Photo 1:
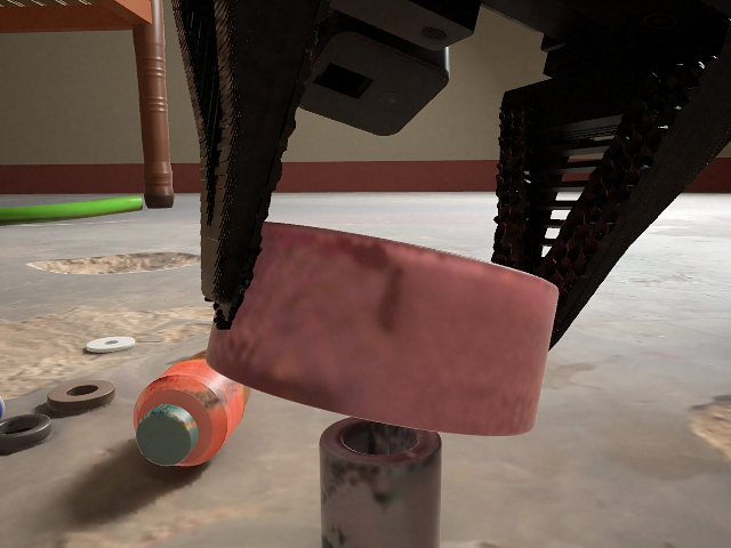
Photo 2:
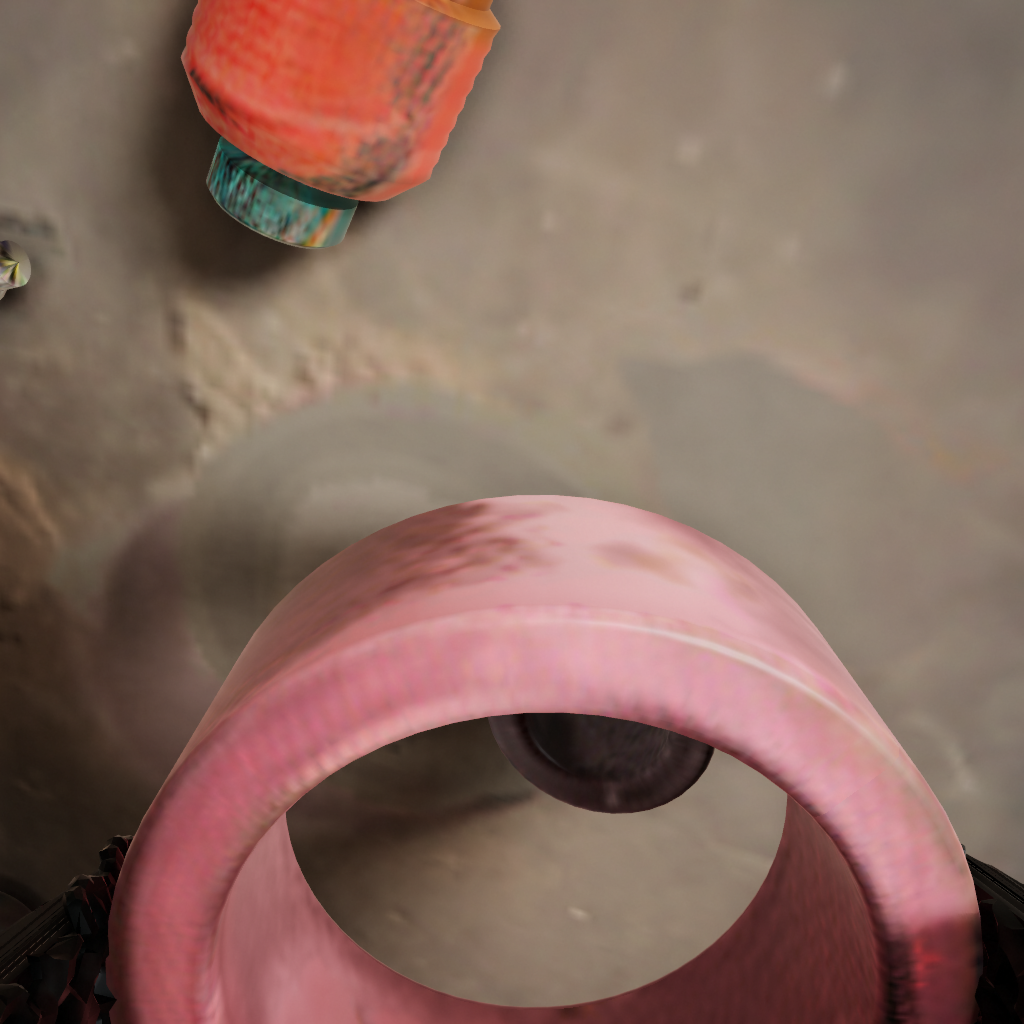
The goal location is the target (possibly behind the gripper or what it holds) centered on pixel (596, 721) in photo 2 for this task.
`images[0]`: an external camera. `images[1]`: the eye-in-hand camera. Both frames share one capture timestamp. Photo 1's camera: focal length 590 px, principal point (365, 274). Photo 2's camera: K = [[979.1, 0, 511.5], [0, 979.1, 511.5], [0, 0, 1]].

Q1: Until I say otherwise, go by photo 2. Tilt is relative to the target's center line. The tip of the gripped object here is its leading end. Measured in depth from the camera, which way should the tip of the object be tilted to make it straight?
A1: Toward the camera
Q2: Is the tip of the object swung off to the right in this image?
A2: No.
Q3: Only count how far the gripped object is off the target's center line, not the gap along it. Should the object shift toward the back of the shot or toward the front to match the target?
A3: Toward the front
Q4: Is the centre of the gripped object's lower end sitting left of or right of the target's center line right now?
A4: Left
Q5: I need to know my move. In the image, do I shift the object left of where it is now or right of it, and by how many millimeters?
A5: Right of it, 3.2 mm
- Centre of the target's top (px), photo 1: (380, 436)
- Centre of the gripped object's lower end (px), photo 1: (367, 389)
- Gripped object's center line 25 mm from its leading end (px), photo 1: (390, 276)
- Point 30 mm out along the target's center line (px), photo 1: (379, 306)
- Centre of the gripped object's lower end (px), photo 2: (535, 803)
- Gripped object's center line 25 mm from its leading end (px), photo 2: (542, 979)
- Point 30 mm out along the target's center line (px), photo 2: (530, 915)
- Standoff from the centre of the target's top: 12.6 mm
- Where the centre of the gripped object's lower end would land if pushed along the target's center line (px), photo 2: (562, 733)
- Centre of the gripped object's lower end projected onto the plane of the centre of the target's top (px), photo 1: (368, 444)
